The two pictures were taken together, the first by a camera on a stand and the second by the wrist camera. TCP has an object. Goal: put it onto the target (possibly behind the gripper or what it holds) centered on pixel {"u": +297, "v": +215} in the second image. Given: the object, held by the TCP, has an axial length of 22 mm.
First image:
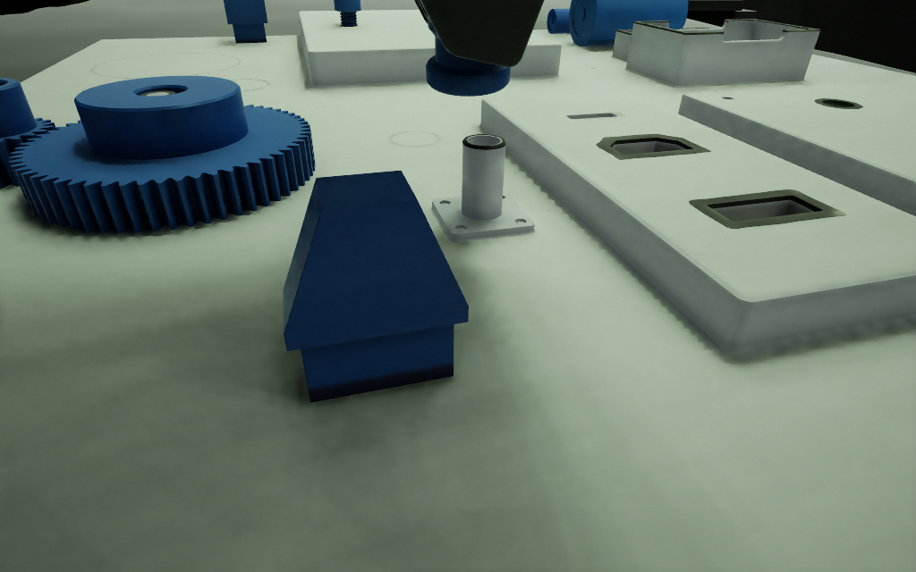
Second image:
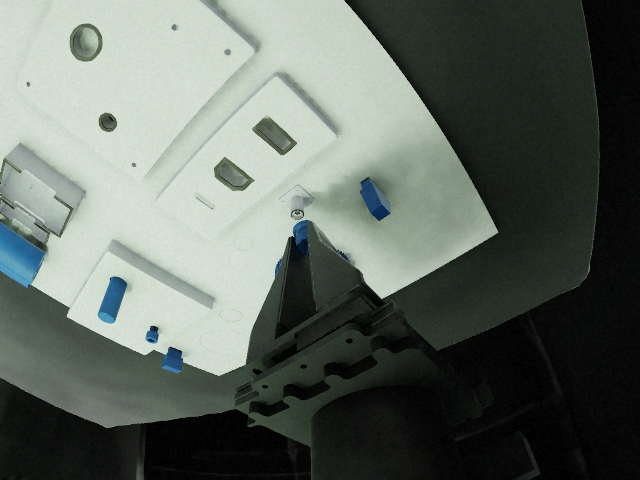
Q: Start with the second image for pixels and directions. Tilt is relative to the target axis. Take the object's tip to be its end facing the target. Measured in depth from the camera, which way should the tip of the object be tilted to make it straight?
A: Toward the camera
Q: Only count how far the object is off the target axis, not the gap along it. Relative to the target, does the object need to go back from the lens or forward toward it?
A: Forward toward the lens, 2 mm.
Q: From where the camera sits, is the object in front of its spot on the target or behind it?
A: behind
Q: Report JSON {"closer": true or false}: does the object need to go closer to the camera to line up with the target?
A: {"closer": true}
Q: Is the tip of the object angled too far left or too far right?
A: Too far left
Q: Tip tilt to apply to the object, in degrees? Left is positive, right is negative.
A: -7°
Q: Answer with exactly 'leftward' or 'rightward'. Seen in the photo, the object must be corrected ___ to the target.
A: leftward
